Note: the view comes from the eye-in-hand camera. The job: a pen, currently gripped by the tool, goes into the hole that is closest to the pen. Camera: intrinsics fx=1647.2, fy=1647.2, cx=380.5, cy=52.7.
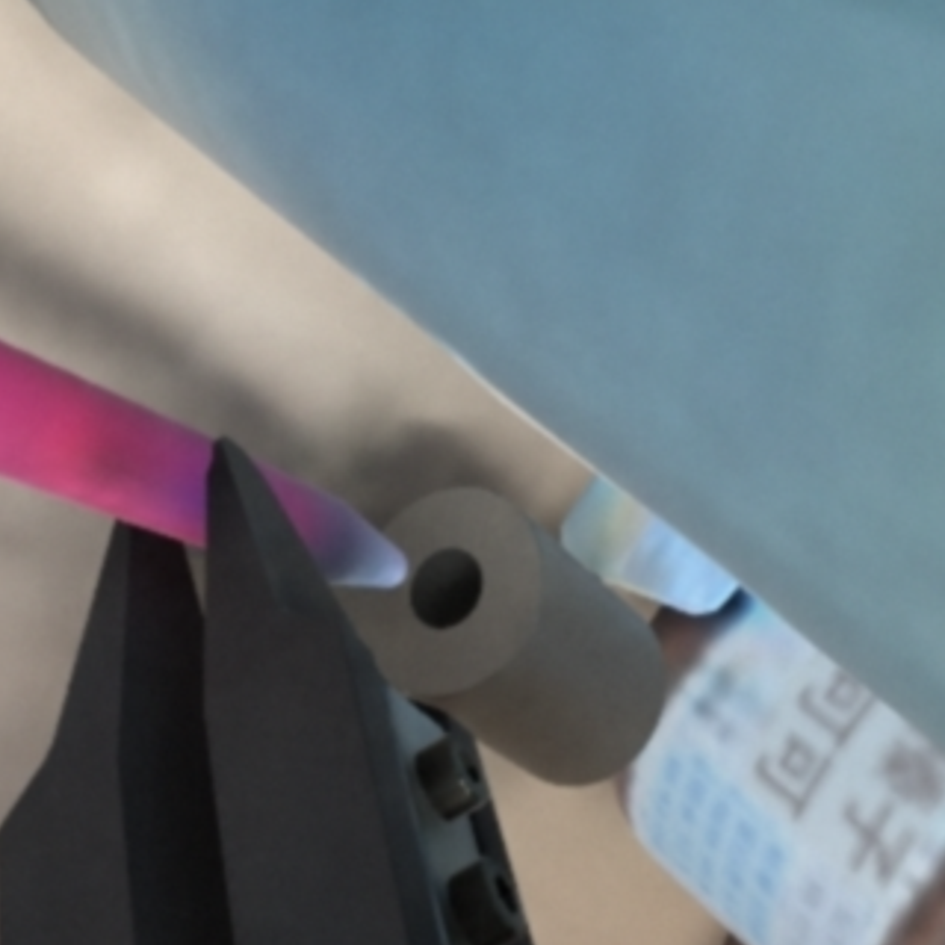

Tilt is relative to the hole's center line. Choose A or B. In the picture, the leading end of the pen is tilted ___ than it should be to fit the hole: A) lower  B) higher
B
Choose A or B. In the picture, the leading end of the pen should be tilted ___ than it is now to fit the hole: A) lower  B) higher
A
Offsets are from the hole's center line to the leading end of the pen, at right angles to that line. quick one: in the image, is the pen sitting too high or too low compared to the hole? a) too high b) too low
b
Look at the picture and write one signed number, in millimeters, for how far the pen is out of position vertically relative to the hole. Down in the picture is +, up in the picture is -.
+2.0 mm
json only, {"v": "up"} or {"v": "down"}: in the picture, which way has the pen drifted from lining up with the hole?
{"v": "down"}
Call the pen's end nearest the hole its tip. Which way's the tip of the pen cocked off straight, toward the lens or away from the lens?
Away
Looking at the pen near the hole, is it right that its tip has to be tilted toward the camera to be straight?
Yes
